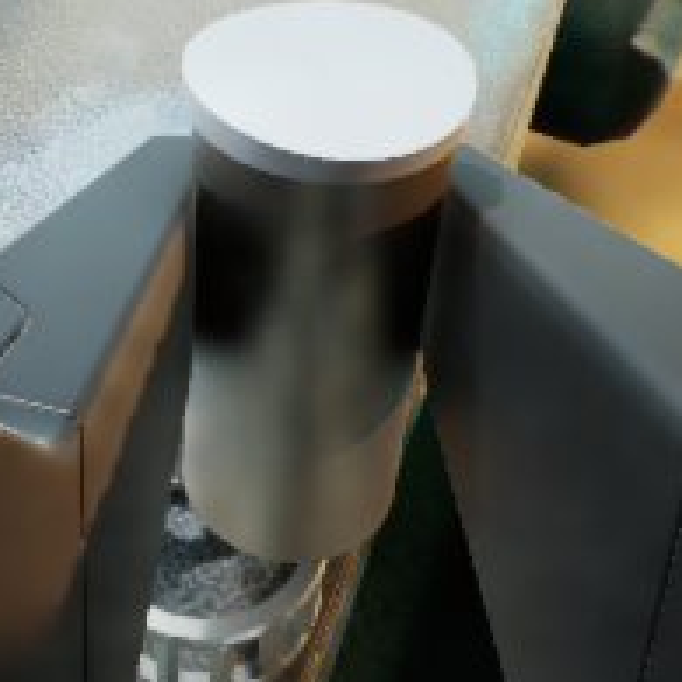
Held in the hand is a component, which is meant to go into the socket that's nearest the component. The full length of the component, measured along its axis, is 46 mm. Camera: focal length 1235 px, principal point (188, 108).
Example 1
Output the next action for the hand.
Swing the component's back end 9° toward the camera, pivoting on its leading end. Shift the component 7.7 mm left and 3.0 mm toward the camera. Then push it straight in.

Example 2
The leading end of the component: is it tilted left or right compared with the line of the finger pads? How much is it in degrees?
0°
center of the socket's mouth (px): (202, 513)
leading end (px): (287, 476)
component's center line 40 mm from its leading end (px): (322, 130)
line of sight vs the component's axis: 40°
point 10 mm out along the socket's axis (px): (204, 457)
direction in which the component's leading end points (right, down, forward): [-0.02, 0.83, 0.56]
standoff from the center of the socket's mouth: 3.3 mm
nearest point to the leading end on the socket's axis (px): (203, 495)
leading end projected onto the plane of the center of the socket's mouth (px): (285, 493)
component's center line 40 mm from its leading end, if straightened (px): (327, 187)
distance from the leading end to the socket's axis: 8.3 mm
